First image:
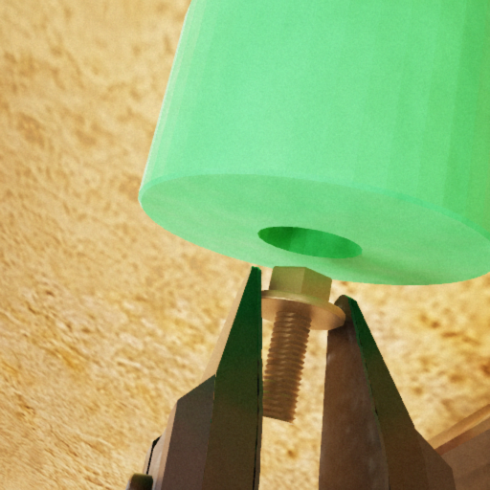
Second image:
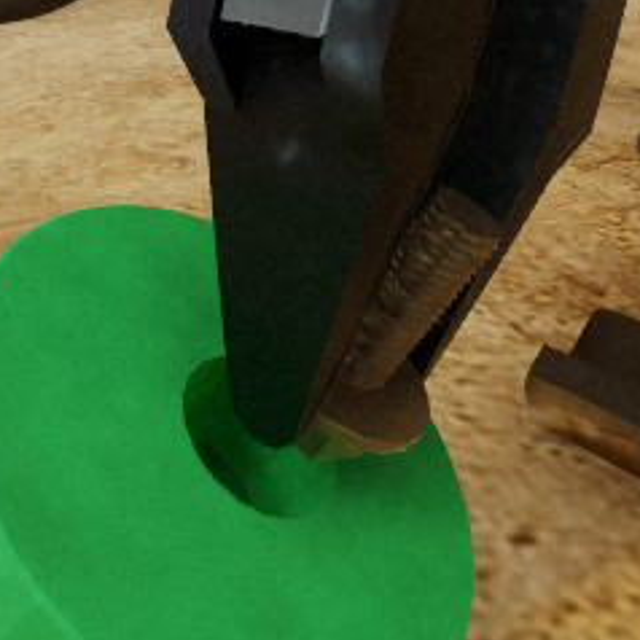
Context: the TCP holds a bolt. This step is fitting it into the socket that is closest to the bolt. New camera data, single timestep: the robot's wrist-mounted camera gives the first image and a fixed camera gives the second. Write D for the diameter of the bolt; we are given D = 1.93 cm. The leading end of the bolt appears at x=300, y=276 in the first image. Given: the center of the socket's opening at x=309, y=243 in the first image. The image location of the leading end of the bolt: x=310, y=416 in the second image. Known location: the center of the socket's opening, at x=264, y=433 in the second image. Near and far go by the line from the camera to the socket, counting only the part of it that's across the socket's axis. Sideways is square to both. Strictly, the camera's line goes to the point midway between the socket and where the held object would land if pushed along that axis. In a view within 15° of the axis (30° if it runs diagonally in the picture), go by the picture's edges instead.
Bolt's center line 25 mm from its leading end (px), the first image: x=277, y=405
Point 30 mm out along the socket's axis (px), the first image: x=281, y=398
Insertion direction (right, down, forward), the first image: [0.20, -0.95, 0.22]
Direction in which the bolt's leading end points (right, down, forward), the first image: [0.21, -0.90, 0.37]
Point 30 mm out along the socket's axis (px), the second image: x=462, y=260
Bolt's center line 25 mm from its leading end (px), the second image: x=454, y=235
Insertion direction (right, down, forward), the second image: [-0.59, 0.55, 0.59]
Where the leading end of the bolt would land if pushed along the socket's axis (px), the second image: x=273, y=447
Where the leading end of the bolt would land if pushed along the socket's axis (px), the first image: x=306, y=245
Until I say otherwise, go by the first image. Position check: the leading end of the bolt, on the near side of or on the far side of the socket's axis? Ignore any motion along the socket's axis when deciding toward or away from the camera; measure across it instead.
Far side
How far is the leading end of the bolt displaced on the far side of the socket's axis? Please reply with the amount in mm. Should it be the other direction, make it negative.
2
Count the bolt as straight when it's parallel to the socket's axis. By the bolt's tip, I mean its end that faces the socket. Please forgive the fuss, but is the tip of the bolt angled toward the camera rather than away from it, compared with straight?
No
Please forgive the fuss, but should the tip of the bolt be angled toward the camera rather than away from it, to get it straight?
Yes
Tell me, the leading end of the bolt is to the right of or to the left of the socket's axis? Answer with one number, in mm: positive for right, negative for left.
-1
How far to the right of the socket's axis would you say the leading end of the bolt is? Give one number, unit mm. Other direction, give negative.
-1
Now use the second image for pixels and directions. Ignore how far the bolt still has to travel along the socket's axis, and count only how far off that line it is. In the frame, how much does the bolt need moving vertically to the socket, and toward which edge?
2 mm, toward the top edge
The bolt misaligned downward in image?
Yes
